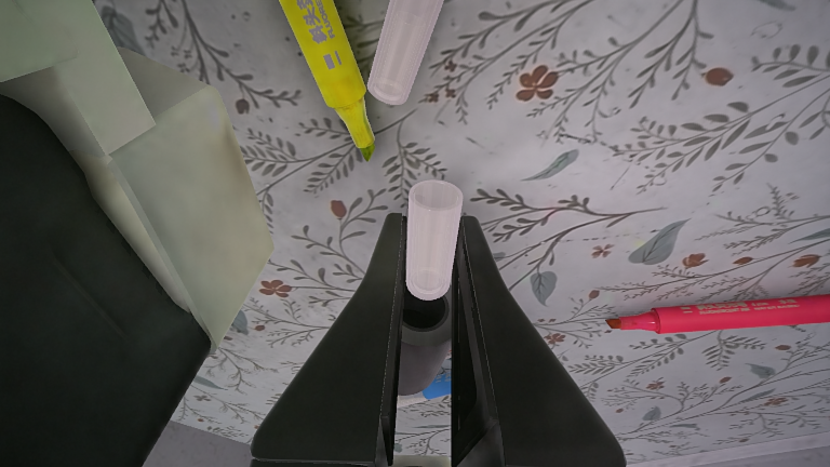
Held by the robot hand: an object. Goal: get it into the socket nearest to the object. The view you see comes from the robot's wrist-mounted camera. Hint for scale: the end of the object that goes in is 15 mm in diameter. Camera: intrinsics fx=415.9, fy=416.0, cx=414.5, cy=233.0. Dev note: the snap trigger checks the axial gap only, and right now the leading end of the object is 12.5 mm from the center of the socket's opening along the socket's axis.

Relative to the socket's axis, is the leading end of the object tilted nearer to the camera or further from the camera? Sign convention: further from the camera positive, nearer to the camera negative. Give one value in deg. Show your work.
Leading end at (427, 283)
30 mm back along its center line: (434, 212)
If it were straight, that would be at (449, 221)
The difference has a component of 4.1 px further from the camera
At about 2.34 px/mm, that's 4.1 / 2.34 = 1.8 mm
Its tail end leans asin(1.8 / 30) = 3° that way, so its leading end points nearer to the camera
Final answer: -3
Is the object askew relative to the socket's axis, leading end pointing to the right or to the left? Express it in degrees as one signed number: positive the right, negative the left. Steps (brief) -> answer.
Leading end at (427, 283)
30 mm back along its center line: (434, 212)
If it were straight, that would be at (449, 221)
The difference has a component of 17.7 px to the left
At about 3.49 px/mm, that's 17.7 / 3.49 = 5.1 mm
Its tail end leans asin(5.1 / 30) = 10° that way, so its leading end points to the right
Final answer: 10
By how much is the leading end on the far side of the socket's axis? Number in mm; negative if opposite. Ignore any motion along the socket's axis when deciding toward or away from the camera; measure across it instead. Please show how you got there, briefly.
Leading end at (427, 283), socket at (419, 305)
Gap along the axis ≈ 12.5 mm
Pushed straight in, it lands at (420, 304)
Its miss has a component of 0.5 px further from the camera
Scale that way ≈ 2.3 px/mm
Offset = 0.5 / 2.3 = 0.2 mm
Final answer: 0.2
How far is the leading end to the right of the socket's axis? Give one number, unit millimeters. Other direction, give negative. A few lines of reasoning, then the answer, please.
Leading end at (427, 283), socket at (419, 305)
Gap along the axis ≈ 12.5 mm
Pushed straight in, it lands at (420, 304)
Its miss has a component of 0.3 px to the right
Scale that way ≈ 2.81 px/mm
Offset = 0.3 / 2.81 = 0.1 mm
Final answer: 0.1
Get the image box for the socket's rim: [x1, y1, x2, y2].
[394, 283, 445, 328]
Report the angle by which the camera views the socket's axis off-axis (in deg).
36°
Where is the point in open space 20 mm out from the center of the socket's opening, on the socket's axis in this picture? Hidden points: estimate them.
(432, 270)
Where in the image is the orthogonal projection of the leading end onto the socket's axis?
(427, 284)
